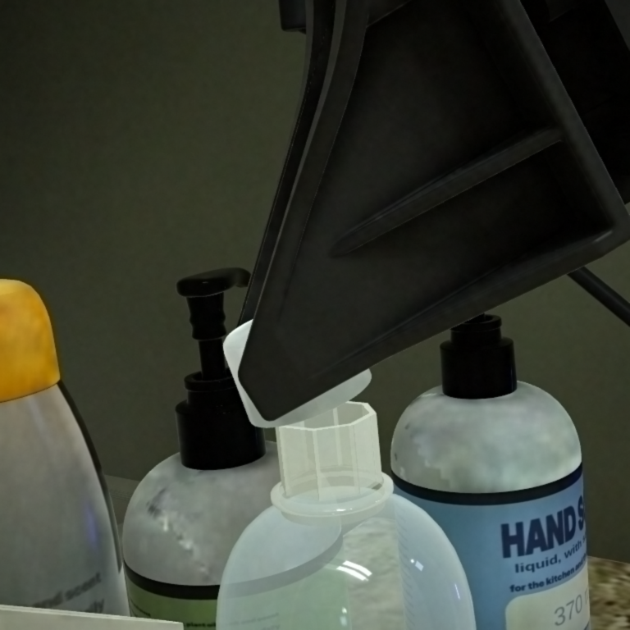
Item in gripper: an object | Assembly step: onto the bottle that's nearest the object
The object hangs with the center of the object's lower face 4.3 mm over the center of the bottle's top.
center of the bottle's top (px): [324, 414]
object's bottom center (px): [310, 398]
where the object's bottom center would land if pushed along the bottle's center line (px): [312, 416]
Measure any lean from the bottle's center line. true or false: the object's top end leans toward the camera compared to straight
true
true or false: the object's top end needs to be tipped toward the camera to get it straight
false
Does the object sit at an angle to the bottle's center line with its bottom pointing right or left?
right
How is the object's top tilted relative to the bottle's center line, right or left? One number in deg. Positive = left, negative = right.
+15
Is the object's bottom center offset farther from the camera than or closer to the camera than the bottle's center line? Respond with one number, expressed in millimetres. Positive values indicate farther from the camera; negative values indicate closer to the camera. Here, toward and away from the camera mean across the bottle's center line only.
-0.6
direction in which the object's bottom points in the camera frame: [0.35, 0.92, 0.20]
